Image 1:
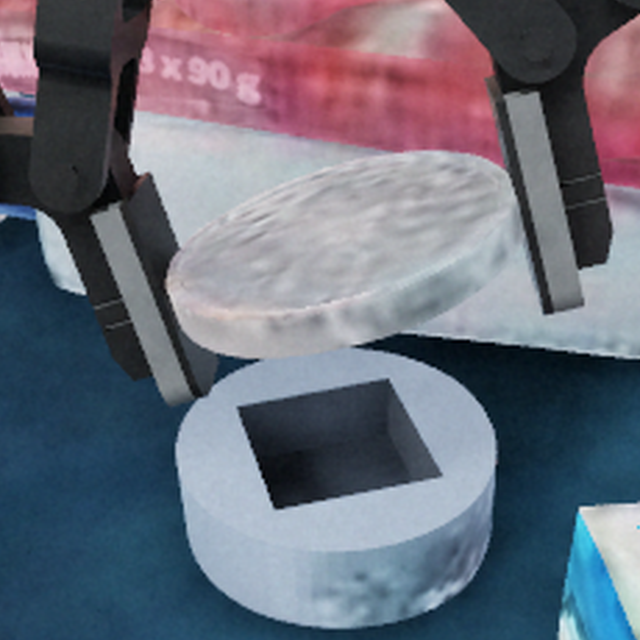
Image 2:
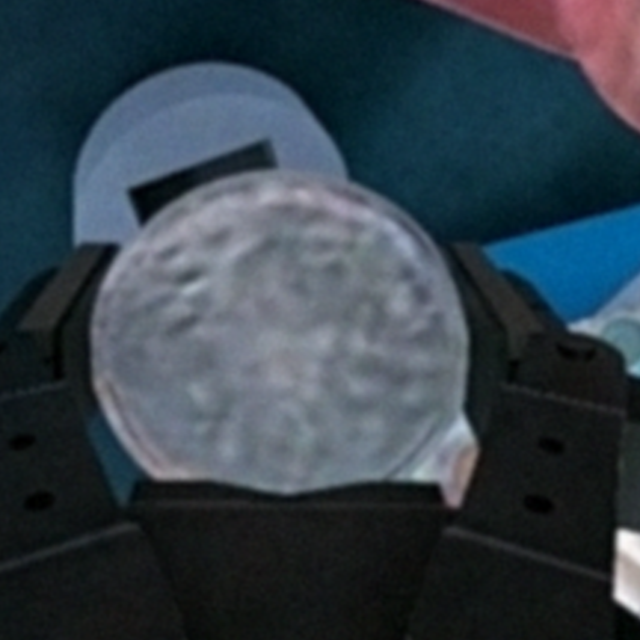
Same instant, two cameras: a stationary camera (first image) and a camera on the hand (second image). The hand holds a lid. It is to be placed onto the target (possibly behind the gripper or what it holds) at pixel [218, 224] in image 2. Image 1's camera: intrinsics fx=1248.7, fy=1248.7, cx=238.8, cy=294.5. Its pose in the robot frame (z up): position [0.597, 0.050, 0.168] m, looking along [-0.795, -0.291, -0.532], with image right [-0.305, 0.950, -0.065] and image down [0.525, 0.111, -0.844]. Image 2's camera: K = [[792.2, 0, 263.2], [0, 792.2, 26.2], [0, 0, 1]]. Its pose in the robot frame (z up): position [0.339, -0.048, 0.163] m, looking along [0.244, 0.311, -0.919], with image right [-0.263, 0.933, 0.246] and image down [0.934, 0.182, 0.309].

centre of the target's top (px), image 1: (334, 438)
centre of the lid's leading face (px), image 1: (345, 264)
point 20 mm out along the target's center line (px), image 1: (331, 350)
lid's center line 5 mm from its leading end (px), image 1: (337, 238)
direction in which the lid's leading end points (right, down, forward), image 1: [0.31, 0.86, 0.40]
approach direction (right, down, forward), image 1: [0.07, 0.84, 0.53]
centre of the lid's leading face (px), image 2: (277, 339)
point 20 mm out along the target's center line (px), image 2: (239, 281)
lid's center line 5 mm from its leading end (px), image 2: (278, 357)
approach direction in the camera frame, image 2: [-0.25, -0.31, 0.92]
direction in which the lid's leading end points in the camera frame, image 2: [0.00, -0.21, 0.98]
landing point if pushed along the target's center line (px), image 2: (231, 219)
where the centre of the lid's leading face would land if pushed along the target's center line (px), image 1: (349, 436)
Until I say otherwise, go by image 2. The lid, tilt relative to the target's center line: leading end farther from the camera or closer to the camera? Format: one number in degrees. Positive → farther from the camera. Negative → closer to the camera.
+10
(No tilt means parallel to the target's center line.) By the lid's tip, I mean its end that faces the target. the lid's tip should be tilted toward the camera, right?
yes
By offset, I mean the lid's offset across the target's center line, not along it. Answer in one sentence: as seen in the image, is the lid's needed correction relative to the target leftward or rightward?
Its needed correction is leftward.
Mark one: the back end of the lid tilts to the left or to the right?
left
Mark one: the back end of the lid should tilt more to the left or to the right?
right
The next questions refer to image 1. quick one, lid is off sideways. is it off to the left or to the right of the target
to the right
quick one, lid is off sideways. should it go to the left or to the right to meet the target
to the left
